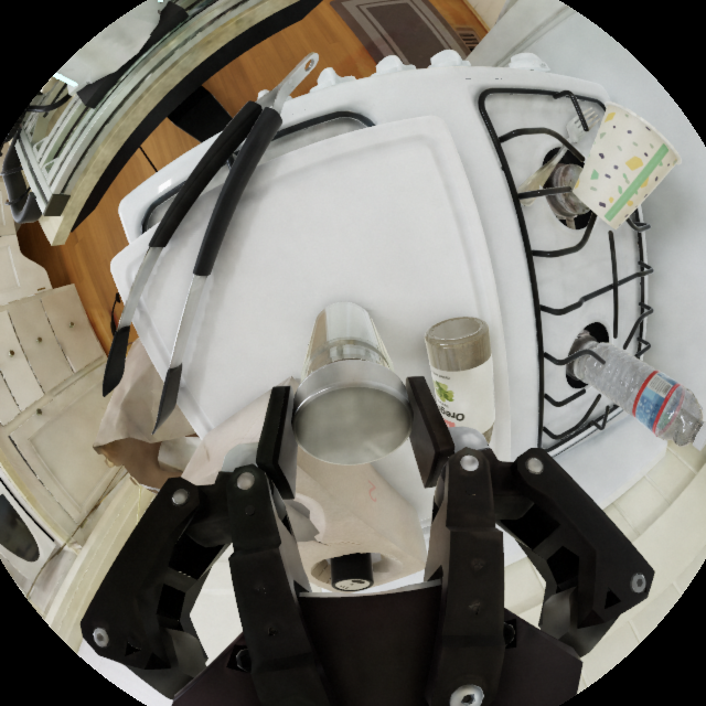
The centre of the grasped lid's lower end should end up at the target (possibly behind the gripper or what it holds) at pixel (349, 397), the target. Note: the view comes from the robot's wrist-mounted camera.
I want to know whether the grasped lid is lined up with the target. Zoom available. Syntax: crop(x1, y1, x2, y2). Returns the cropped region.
crop(250, 320, 410, 480)
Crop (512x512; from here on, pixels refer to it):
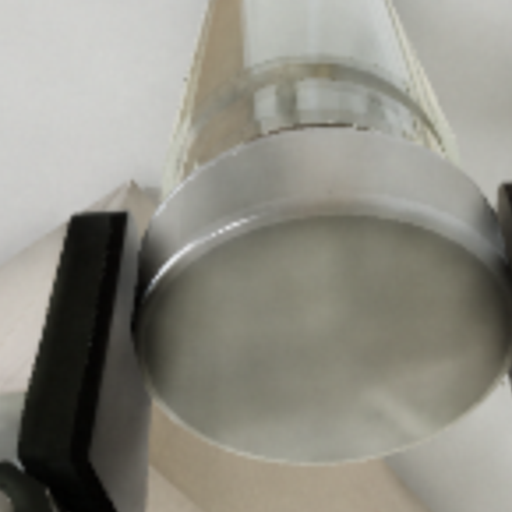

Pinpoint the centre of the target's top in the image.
(317, 249)

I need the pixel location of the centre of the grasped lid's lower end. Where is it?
(322, 277)

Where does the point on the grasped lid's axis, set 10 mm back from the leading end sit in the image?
(328, 337)

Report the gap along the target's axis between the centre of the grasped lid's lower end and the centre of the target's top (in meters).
0.007 m

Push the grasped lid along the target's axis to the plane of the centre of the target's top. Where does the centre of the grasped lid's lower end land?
(319, 250)

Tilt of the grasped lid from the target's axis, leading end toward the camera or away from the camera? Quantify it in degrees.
toward, 11°

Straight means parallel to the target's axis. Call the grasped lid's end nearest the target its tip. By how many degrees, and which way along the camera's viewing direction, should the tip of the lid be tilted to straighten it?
11° away from the camera

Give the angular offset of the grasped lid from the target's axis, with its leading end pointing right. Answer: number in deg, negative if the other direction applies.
0

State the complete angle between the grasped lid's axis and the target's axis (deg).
11°
